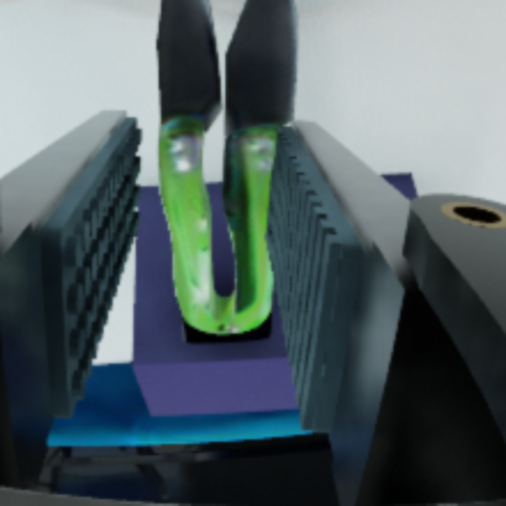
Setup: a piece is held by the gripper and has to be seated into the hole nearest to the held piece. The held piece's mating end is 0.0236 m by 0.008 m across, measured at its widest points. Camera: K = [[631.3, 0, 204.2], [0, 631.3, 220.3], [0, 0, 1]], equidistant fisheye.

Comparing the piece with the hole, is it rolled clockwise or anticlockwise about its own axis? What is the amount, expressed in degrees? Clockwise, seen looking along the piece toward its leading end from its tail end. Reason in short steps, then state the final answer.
Across its leading end, its midline runs from (205, 323) to (248, 322)
Matched to the hole, that would run from (205, 323) to (248, 321)
So it's rolled about 2° clockwise
Answer: Clockwise, 2°
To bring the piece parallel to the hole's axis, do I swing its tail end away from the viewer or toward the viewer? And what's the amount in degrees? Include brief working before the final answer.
Leading end at (227, 322)
50 mm back along its center line: (221, 195)
If it were straight, that would be at (222, 204)
The difference has a component of 9.0 px away from the viewer
At about 4.03 px/mm, that's 9.0 / 4.03 = 2.2 mm
Its tail end leans asin(2.2 / 50) = 3° that way, so its leading end points toward the viewer
Answer: Toward, 3°
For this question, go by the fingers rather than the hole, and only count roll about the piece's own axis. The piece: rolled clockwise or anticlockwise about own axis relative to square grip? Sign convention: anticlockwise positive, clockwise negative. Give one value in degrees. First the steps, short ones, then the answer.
Across its leading end, its midline runs from (205, 323) to (248, 322)
Square in the fingers, that would run from (205, 322) to (248, 322)
So it's rolled about 2° anticlockwise
Answer: 2
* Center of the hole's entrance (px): (227, 328)
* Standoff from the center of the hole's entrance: 3.4 mm
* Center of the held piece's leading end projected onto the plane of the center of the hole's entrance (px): (227, 328)
